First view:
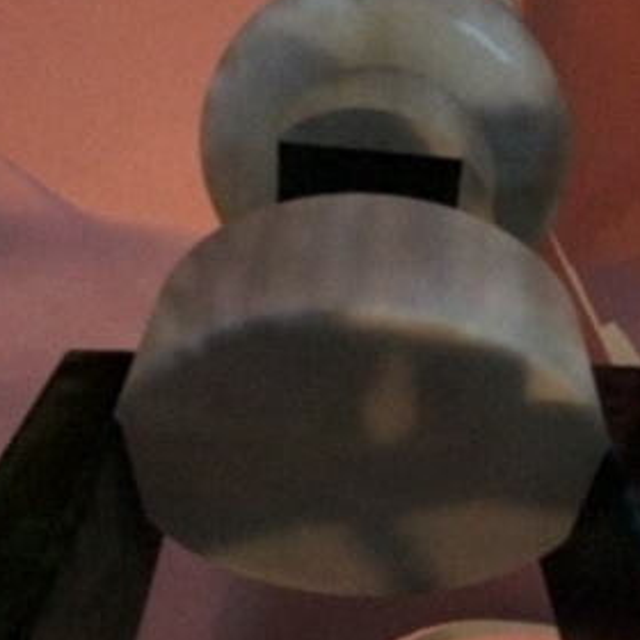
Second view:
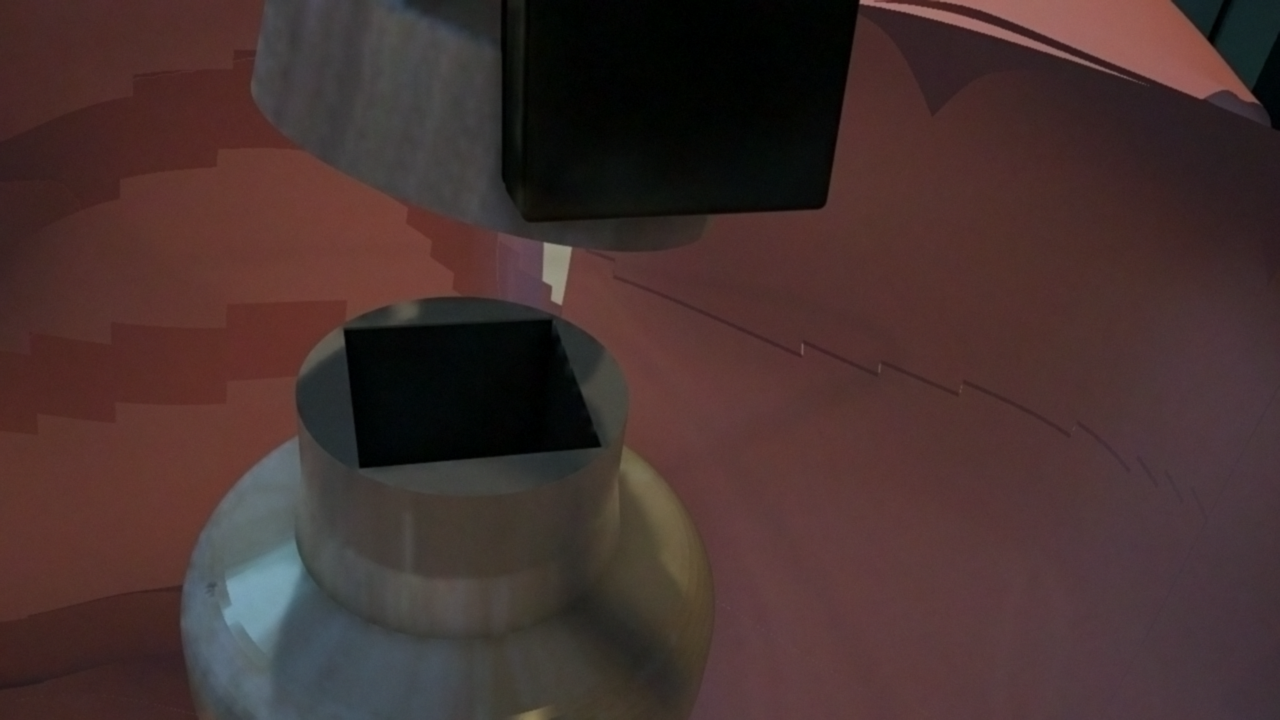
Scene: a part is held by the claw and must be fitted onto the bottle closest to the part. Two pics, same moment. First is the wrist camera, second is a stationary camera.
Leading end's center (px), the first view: (365, 365)
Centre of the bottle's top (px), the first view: (364, 234)
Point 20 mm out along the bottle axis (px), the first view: (344, 325)
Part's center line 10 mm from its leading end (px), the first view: (359, 460)
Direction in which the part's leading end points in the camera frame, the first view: [0.03, -0.64, 0.77]
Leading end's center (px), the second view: (495, 141)
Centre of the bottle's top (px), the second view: (466, 382)
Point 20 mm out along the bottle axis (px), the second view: (473, 188)
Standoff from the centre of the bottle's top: 23 mm
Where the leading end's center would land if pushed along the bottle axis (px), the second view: (484, 367)
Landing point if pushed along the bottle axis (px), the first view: (382, 251)
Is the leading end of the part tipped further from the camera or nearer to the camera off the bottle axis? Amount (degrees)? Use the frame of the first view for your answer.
Nearer, 13 deg
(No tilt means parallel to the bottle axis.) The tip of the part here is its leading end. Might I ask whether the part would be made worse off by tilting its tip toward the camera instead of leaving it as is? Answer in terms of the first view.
Yes
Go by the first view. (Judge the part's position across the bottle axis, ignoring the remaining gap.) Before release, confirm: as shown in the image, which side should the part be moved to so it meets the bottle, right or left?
Left
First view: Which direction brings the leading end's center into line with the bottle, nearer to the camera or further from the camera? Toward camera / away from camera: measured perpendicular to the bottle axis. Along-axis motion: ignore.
Nearer
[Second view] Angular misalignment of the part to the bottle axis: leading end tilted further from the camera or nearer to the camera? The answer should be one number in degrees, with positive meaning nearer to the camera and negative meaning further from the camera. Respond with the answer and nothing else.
6
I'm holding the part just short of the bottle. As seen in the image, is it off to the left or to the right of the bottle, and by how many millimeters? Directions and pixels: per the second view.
To the right, 2 mm
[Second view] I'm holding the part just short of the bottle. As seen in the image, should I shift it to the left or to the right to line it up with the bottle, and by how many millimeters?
To the left, 2 mm
